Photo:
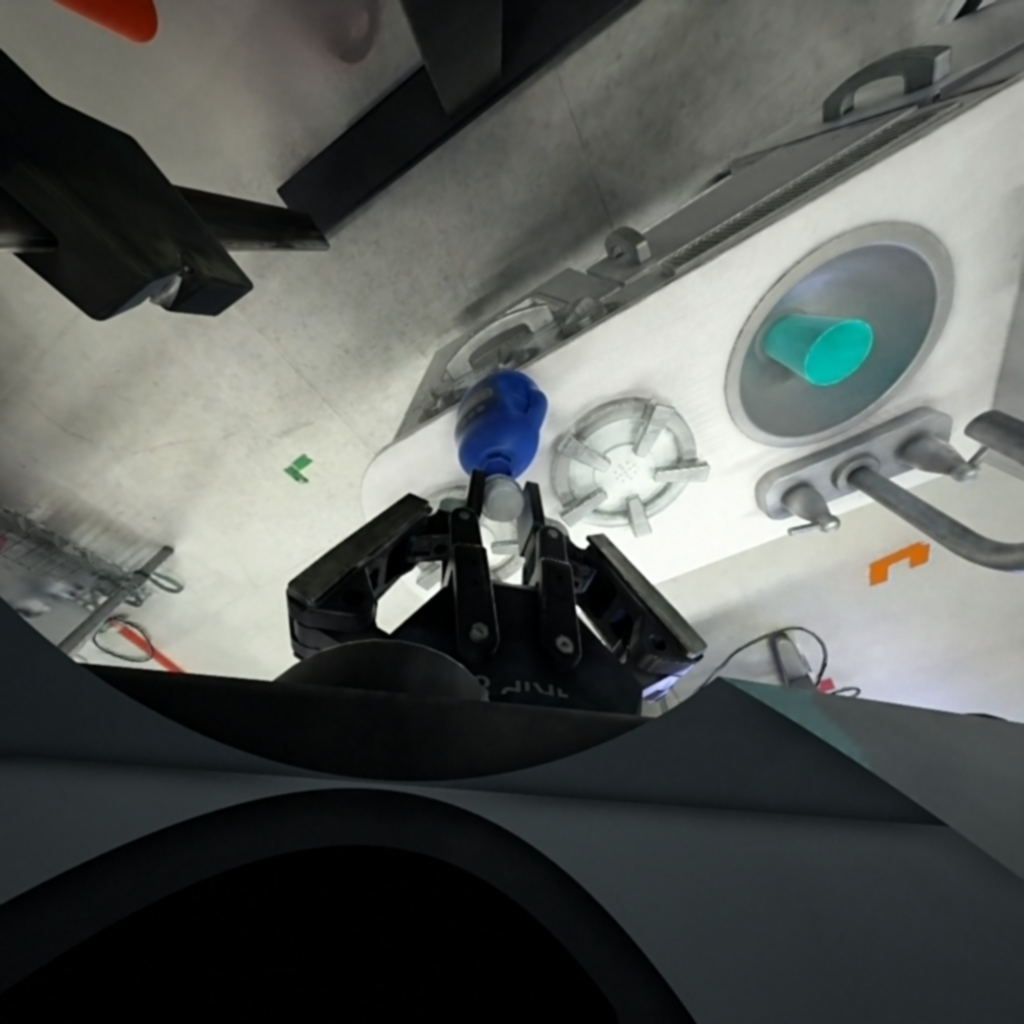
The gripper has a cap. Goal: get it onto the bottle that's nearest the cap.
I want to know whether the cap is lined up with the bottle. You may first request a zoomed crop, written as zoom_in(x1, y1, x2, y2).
zoom_in(450, 430, 560, 540)
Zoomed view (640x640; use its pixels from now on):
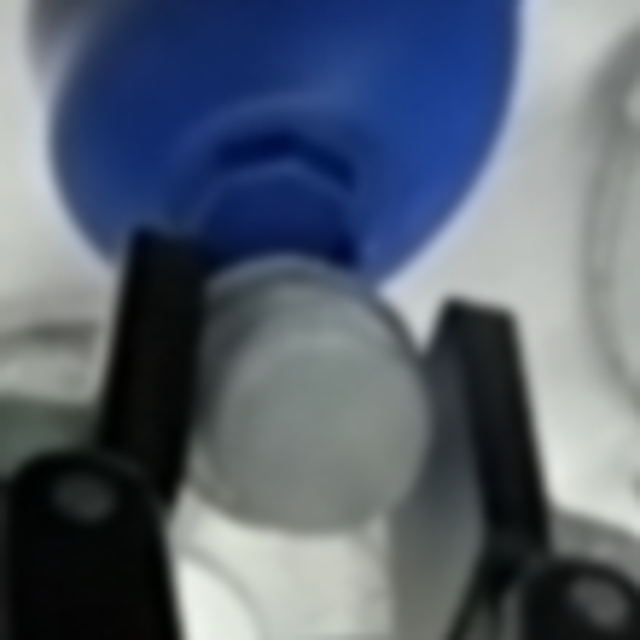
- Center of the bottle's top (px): [275, 244]
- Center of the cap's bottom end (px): [283, 389]
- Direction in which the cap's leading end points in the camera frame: [-0.16, -0.17, 0.97]
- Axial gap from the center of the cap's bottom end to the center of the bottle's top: 27 mm
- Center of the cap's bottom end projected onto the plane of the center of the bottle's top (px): [279, 244]

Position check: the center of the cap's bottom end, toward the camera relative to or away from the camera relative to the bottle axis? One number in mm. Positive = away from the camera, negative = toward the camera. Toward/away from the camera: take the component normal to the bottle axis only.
0

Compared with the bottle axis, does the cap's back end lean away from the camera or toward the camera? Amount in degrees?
Toward, 26°

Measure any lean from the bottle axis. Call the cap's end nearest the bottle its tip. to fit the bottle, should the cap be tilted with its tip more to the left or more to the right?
right
